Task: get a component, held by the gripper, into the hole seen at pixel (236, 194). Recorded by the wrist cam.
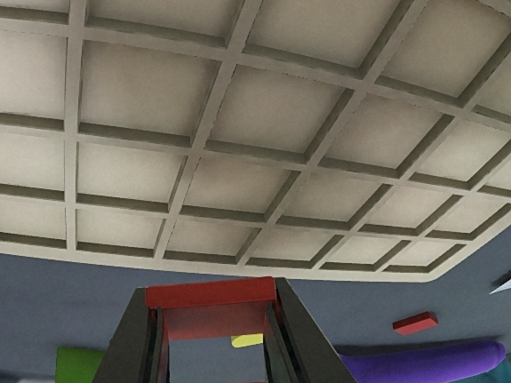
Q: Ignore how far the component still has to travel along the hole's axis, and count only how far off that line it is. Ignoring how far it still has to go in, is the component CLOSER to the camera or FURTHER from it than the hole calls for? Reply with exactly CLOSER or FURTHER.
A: CLOSER
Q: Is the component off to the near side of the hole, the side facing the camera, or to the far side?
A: near
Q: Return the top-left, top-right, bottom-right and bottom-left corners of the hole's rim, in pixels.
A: [200, 157], [300, 171], [265, 223], [178, 214]
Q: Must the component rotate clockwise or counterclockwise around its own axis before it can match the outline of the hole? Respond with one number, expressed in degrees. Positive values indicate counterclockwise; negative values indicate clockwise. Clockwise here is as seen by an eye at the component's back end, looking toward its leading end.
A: -21.9
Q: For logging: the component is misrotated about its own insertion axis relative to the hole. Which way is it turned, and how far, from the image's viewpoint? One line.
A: counterclockwise 21.9 degrees
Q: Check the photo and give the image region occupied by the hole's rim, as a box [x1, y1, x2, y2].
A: [178, 157, 300, 223]
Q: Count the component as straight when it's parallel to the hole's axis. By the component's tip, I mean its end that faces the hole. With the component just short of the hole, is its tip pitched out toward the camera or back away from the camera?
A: Out toward the camera
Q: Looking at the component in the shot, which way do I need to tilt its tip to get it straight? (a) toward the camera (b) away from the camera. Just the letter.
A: b
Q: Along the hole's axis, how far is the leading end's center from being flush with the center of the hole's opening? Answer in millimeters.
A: 33.7 mm
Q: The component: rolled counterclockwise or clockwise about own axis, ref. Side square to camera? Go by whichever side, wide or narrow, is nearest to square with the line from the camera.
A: Counterclockwise
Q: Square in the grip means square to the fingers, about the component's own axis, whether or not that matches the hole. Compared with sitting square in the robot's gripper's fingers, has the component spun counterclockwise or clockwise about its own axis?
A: Counterclockwise
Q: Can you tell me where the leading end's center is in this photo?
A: [215, 301]
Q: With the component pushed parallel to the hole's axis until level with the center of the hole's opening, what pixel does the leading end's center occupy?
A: [209, 175]
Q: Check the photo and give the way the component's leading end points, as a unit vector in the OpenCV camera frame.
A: [-0.06, -0.83, 0.55]
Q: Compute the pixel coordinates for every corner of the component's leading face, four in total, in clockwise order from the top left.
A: [143, 285], [274, 274], [274, 313], [170, 321]
